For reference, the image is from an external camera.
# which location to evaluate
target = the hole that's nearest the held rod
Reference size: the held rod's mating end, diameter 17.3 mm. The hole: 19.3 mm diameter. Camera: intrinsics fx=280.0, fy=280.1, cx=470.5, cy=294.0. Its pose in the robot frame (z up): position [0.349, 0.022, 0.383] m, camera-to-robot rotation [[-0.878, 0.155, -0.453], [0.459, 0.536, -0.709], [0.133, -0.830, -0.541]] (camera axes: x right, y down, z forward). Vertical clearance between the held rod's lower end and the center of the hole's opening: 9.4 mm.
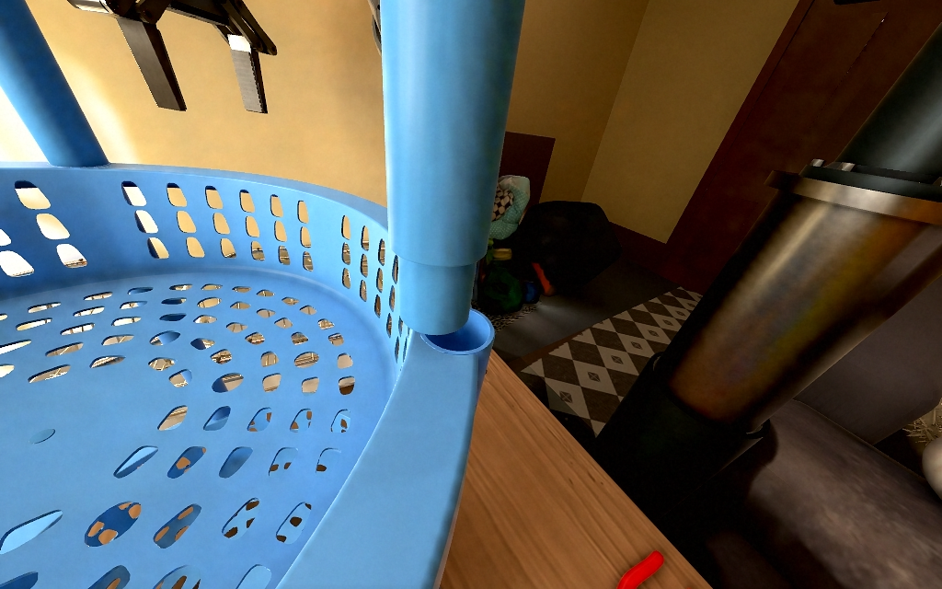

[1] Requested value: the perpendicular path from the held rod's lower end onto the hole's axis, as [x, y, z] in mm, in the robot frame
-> [-9.0, -3.6, 0.0]
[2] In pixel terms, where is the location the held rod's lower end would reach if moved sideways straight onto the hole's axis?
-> (460, 300)
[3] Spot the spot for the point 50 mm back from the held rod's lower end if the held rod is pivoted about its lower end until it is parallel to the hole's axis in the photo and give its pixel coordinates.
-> (454, 60)
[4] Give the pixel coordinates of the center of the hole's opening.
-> (456, 326)
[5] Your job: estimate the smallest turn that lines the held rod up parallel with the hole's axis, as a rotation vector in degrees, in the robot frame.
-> [-3, 0, 0]
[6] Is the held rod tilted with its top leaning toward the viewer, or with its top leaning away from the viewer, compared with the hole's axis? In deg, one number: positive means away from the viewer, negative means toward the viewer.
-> 3
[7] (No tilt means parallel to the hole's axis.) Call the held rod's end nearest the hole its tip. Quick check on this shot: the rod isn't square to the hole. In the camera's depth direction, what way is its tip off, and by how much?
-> Toward the camera, 3°
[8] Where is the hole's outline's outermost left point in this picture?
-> (423, 323)
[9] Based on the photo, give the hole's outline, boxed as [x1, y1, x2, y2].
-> [423, 307, 489, 350]
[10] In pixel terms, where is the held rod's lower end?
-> (434, 314)
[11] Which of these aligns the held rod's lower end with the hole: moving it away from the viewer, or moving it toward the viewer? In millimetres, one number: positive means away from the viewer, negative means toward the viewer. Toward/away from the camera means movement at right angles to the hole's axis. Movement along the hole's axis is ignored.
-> 7.4
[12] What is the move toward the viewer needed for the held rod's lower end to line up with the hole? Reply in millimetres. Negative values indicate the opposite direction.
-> -7.4
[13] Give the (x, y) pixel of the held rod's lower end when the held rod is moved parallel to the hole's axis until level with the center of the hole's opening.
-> (432, 342)
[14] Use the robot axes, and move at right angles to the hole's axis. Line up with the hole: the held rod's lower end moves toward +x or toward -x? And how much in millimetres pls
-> -x, 9.0 mm
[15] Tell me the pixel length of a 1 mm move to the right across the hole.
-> 3.4
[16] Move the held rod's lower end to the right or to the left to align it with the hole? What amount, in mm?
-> Right, 6.3 mm
